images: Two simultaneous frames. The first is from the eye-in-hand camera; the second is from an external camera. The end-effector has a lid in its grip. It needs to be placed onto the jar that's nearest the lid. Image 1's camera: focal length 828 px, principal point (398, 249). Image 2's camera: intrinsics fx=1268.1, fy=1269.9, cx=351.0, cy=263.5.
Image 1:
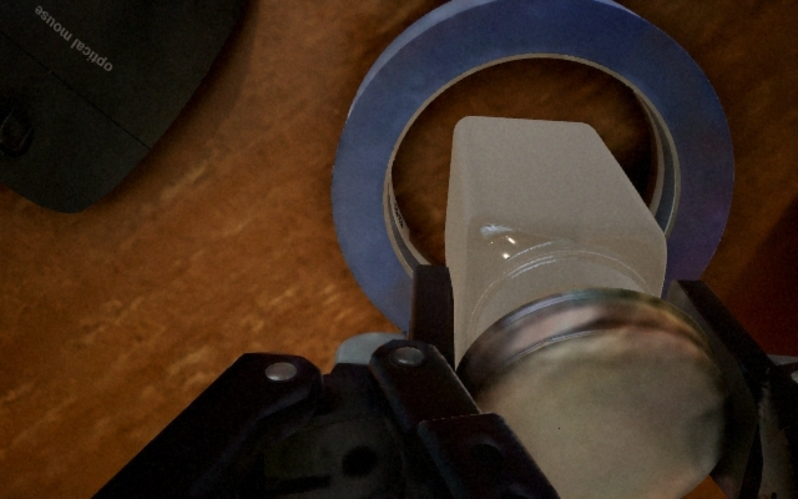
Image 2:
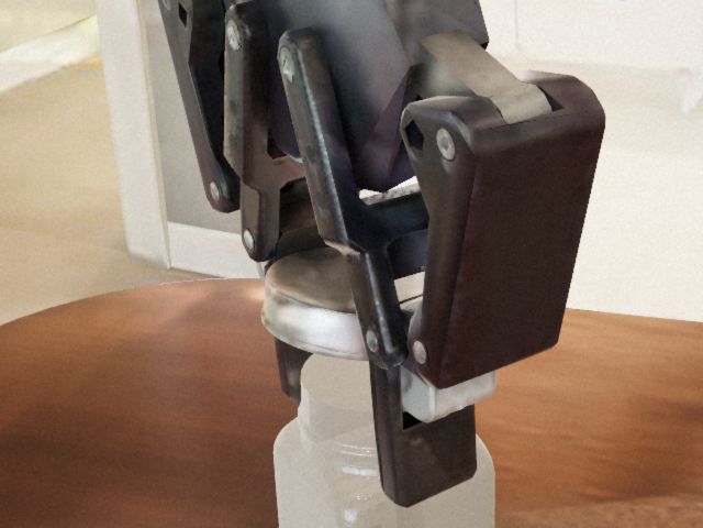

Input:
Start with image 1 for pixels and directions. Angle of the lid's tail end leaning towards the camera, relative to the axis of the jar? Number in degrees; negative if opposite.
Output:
-9
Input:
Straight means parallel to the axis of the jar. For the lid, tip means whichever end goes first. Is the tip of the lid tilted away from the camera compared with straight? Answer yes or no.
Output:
no
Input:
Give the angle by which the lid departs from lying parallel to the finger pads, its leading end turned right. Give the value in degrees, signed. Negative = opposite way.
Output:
-2
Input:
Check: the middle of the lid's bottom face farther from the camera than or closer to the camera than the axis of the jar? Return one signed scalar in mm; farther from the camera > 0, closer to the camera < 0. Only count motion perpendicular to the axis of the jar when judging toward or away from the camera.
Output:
-4.9
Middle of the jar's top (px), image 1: (573, 370)
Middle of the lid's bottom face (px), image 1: (581, 394)
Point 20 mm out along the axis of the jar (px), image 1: (592, 435)
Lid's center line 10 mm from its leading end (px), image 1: (593, 436)
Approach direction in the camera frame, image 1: [0.03, -0.41, 0.91]
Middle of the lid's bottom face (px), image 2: (361, 321)
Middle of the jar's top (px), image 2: (377, 369)
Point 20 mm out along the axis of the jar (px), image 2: (374, 294)
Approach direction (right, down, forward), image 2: [0.05, 0.90, 0.44]
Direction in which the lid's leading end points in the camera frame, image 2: [-0.06, 0.94, 0.34]
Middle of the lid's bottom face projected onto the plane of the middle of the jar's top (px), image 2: (363, 378)
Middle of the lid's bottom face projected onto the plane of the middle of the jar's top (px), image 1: (568, 348)
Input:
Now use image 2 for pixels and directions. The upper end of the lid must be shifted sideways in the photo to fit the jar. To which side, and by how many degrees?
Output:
Left, 6°
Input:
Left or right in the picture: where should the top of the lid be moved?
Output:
Left
